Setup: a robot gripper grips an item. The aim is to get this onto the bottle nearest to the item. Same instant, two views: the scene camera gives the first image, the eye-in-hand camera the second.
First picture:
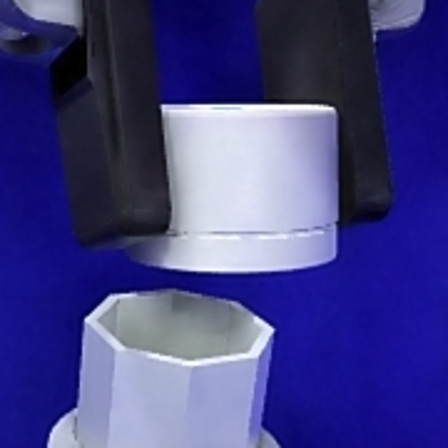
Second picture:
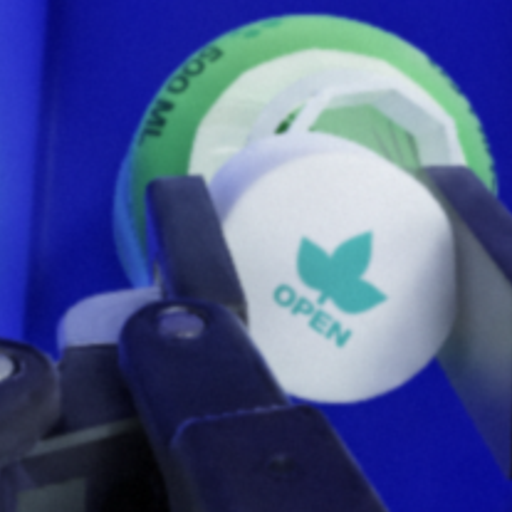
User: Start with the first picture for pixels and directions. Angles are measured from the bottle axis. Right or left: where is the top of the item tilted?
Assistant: left
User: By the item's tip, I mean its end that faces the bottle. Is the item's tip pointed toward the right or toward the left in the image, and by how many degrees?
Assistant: Toward the right, 7°
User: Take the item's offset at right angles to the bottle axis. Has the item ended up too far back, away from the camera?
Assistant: Yes
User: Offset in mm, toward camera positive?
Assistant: -15 mm
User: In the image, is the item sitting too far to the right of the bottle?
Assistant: Yes
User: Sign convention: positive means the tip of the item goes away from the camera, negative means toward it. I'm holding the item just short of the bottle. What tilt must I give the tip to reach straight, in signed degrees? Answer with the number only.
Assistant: 10
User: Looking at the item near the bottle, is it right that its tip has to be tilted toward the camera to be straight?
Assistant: No
